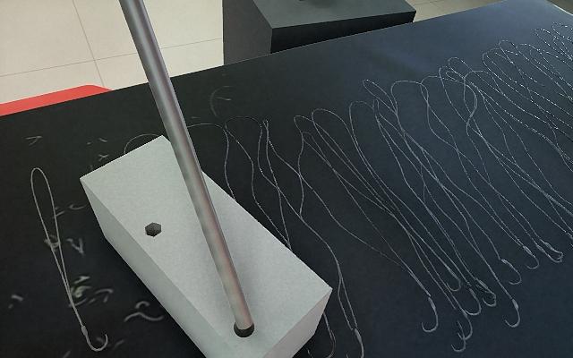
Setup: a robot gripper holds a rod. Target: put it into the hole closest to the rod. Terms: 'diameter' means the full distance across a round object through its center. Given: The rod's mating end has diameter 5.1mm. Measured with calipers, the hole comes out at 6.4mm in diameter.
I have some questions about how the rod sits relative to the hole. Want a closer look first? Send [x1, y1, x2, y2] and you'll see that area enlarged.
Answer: [190, 258, 290, 358]
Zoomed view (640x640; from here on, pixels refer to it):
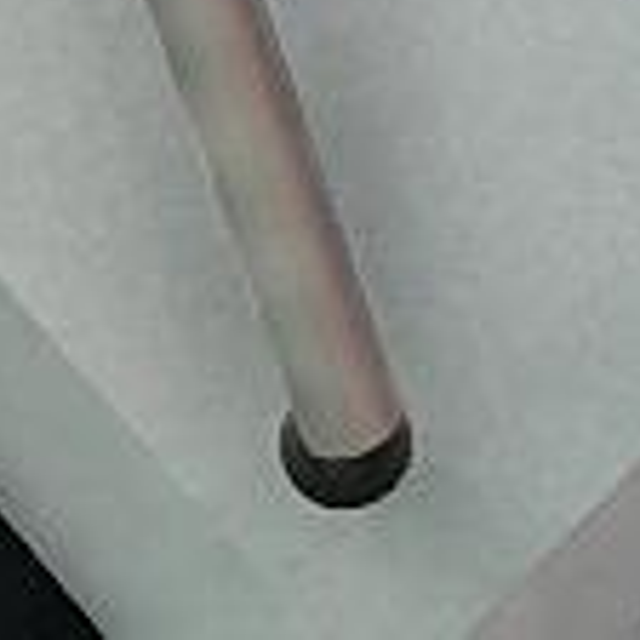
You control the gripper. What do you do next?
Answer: Swing the rod's top 19° right and 29° closer to the camera, pivoting on its leading end. Then slide it straight in.
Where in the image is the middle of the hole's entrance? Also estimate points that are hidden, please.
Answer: [346, 442]
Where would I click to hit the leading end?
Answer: [354, 422]
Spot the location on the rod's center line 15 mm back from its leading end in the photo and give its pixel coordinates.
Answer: [262, 164]
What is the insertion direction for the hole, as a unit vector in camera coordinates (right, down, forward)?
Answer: [-0.10, 0.65, 0.75]
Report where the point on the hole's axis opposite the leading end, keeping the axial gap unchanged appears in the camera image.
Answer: [347, 426]
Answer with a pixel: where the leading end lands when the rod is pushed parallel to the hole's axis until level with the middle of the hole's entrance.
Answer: [353, 438]
